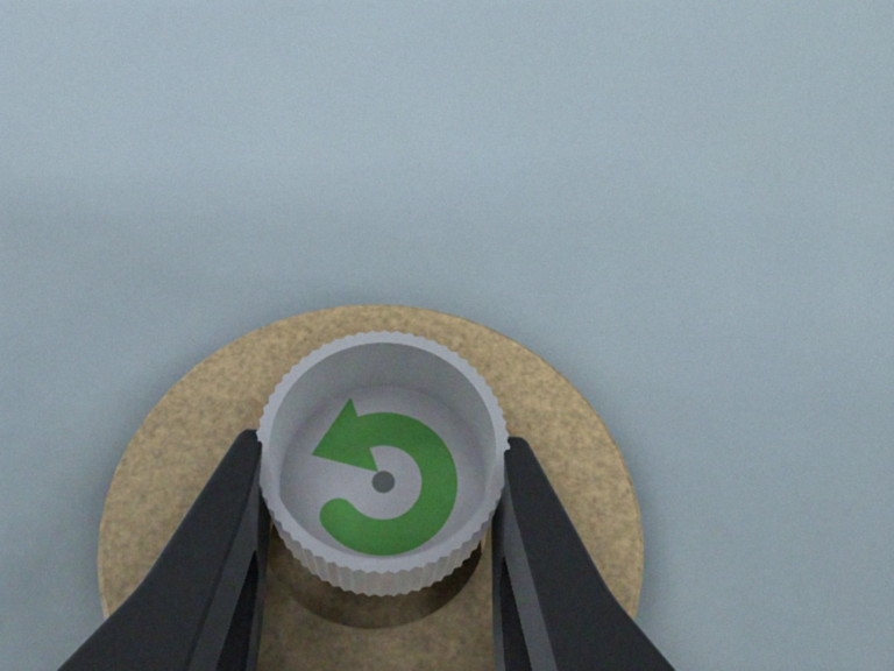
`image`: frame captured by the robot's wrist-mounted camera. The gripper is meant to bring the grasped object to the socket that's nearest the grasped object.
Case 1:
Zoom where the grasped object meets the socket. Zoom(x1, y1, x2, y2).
zoom(170, 240, 600, 670)
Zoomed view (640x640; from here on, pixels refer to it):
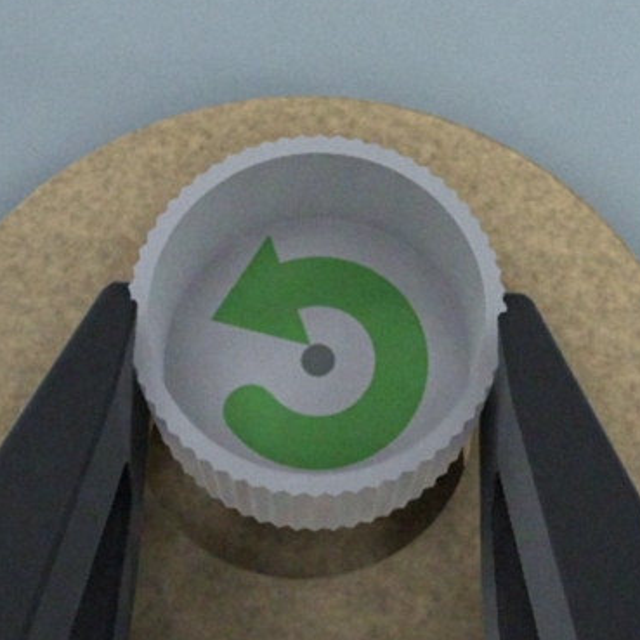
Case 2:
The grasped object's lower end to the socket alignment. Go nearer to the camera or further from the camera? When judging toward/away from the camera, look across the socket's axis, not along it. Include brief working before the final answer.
Bottom at (317, 365), socket at (305, 415)
Gap along the axis ≈ 8.2 mm
Pushed straight in, it lands at (317, 404)
Its miss has a component of 10.8 px further from the camera
Scale that way ≈ 9.47 px/mm
Offset = 10.8 / 9.47 = 1.1 mm
=> nearer
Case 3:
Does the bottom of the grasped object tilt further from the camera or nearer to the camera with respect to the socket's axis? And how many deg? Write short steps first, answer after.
If it were straight, the grasped object would be seen about 27° from end-on
It's seen about 17° from end-on
Its rear end leans 27 - 17 = 10° nearer to the camera, so its bottom points further from the camera
=> 10 degrees further
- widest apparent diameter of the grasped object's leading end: 332 px
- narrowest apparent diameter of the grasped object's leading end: 319 px
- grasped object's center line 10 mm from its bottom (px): (317, 332)
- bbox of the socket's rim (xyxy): [136, 270, 471, 578]
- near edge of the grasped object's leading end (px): (318, 533)
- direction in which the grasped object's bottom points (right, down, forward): [-0.05, 0.42, 0.91]
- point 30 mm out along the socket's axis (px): (303, 255)
